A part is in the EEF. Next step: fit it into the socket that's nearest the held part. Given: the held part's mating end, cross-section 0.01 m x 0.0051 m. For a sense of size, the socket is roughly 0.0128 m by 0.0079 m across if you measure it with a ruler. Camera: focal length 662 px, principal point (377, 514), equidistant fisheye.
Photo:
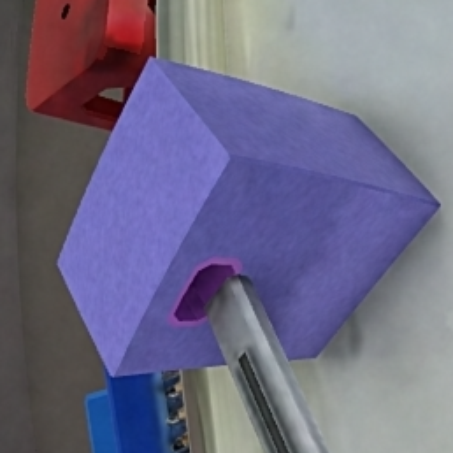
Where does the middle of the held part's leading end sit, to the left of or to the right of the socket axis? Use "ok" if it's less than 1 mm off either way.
Right
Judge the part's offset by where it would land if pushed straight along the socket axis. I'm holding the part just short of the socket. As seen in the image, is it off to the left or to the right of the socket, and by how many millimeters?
To the right, 3.1 mm
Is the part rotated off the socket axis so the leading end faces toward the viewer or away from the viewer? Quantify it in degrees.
Toward, 1 degree
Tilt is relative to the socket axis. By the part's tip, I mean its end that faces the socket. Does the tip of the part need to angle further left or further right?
Further left
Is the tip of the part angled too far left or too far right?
Too far right
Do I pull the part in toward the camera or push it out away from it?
Pull it in toward the camera, 3.0 mm.
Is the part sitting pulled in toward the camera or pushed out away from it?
Pushed out away from the camera, 3.0 mm.
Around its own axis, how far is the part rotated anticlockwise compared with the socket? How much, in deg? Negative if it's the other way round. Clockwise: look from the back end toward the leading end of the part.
-3
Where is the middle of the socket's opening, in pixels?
(204, 293)
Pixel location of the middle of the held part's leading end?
(226, 294)
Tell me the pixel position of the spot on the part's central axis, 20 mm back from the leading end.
(269, 391)
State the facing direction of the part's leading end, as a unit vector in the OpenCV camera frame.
[-0.42, -0.89, 0.19]
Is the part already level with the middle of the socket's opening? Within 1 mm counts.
Yes
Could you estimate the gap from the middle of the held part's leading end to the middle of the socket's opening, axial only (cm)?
0.07 cm
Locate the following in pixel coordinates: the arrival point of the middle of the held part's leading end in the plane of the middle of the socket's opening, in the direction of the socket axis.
(225, 291)
